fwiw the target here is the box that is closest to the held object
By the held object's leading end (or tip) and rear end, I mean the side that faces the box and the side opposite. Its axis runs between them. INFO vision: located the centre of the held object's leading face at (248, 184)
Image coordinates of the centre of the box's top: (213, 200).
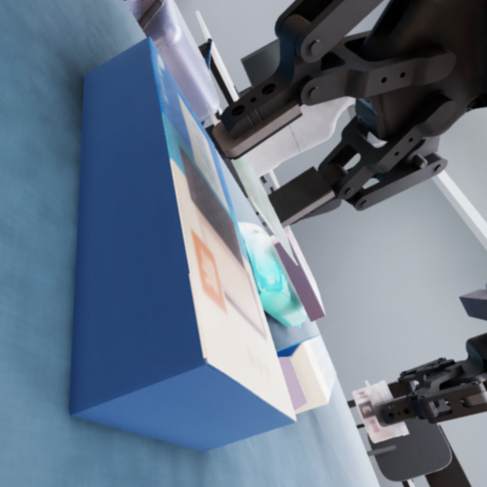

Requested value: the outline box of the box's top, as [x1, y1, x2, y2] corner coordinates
[149, 34, 299, 421]
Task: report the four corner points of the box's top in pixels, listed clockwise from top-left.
(149, 34), (215, 143), (299, 421), (209, 363)
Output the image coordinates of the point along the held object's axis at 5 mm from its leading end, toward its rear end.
(256, 179)
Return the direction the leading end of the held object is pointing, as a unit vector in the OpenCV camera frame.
[-0.85, 0.49, 0.20]
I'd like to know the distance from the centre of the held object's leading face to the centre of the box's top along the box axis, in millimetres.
20.6 mm
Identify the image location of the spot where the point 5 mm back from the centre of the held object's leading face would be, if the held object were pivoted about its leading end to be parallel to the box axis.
(257, 179)
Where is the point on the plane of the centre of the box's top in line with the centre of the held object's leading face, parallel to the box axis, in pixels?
(213, 200)
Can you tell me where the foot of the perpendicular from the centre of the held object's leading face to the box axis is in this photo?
(248, 183)
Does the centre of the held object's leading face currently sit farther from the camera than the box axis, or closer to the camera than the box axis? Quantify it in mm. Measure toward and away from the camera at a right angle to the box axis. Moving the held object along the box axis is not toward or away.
Unclear from this view: probably between 12.0 mm closer and 1.0 mm farther. I'd look again from closer, or from another side.
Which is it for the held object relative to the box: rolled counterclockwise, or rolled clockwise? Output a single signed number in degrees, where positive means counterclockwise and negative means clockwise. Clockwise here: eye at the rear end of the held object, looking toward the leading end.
0
